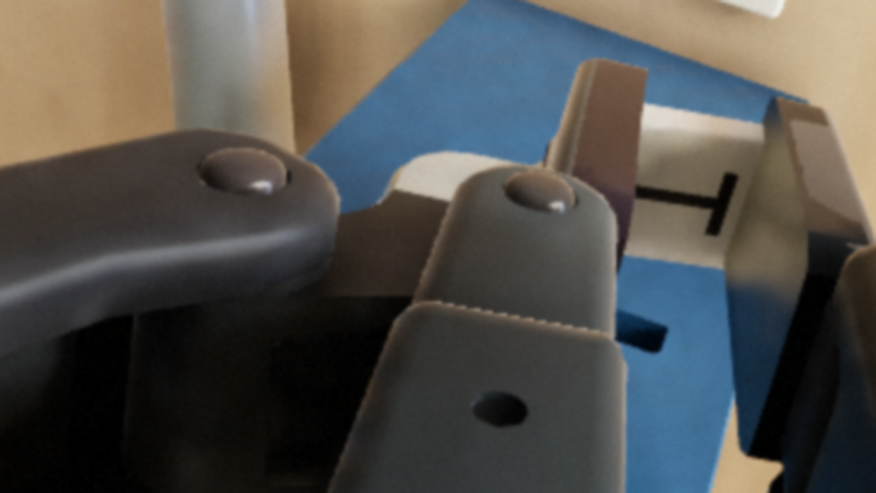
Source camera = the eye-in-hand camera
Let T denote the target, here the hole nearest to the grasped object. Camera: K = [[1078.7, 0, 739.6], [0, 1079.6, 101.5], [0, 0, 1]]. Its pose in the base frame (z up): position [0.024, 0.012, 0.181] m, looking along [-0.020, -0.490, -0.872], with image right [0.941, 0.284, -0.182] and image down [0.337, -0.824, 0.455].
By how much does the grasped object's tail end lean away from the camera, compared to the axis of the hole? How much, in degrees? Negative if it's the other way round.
0
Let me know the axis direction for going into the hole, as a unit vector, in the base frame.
[0.00, -1.00, 0.00]
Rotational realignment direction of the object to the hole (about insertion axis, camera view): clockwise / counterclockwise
clockwise
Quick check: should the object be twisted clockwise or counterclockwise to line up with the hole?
clockwise
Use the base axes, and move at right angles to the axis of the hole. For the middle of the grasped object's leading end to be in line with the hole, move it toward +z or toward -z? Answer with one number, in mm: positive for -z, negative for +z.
3.5
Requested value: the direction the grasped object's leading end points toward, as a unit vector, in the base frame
[0.01, -1.00, 0.00]
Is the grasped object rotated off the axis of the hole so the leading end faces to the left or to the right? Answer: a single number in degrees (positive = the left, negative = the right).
-1
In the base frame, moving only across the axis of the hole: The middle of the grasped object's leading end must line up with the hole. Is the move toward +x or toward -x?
-x
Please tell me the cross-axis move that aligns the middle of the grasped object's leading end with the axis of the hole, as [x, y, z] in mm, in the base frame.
[-6.2, 0.0, -3.5]
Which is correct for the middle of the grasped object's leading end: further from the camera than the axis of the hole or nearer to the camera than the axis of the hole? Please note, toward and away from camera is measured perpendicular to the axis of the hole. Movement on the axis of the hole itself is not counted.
Nearer
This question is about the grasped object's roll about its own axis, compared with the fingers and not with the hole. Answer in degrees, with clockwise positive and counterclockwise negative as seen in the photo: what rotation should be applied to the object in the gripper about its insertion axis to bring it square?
+7°
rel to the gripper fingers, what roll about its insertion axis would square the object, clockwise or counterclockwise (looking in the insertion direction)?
clockwise
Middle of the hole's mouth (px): (589, 315)
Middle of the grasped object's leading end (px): (659, 252)
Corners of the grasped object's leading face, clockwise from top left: (581, 229), (732, 251), (736, 274), (581, 252)
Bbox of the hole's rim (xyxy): [507, 275, 669, 356]
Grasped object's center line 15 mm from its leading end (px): (690, 150)
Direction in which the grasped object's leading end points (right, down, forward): [-0.27, 0.83, 0.49]
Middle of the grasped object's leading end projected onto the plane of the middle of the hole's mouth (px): (627, 349)
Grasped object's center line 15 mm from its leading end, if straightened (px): (692, 151)
